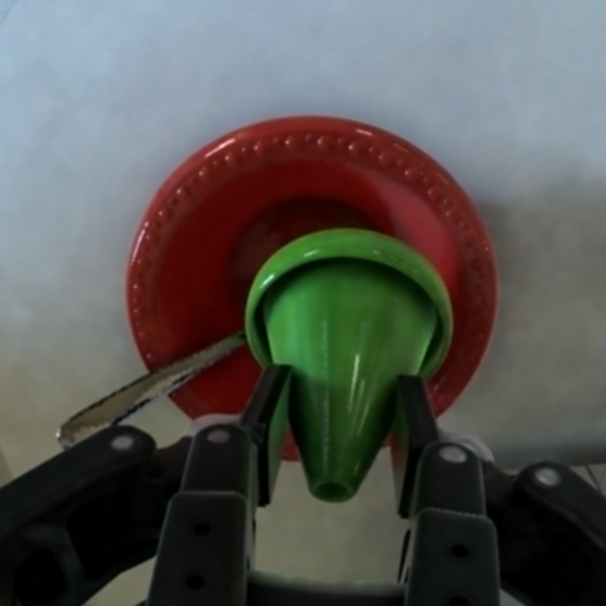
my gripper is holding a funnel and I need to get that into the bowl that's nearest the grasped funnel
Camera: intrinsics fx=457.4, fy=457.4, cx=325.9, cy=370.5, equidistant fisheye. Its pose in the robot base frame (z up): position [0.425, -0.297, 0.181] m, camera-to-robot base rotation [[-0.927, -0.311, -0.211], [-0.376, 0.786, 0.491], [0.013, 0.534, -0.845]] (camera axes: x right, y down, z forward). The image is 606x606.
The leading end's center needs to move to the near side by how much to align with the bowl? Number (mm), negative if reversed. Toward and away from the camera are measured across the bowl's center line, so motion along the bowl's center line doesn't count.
-8.3

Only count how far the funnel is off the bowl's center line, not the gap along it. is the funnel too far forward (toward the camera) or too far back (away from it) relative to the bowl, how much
too far forward, 8.3 mm

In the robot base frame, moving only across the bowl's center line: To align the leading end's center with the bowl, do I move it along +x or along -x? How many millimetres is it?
+x, 9.6 mm

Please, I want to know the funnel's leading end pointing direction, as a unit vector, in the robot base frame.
[-0.02, -0.23, -0.97]

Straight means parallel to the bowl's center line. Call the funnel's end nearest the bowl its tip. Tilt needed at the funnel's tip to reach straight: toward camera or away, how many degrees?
Away, 12°

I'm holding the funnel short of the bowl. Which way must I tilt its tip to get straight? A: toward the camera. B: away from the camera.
B

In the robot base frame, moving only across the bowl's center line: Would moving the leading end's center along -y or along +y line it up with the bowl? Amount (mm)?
+y, 13.5 mm

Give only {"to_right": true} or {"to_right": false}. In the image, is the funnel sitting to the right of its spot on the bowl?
{"to_right": true}
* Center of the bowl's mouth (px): [310, 324]
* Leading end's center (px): [349, 317]
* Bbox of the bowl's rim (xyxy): [142, 143, 480, 455]
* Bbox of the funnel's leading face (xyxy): [250, 226, 450, 386]
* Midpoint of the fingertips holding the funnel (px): [341, 402]
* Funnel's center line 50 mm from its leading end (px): [339, 430]
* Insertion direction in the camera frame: [-0.01, -0.53, 0.85]
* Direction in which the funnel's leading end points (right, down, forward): [0.09, -0.70, 0.71]
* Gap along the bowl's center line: 12.0 mm
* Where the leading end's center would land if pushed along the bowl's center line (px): [347, 303]
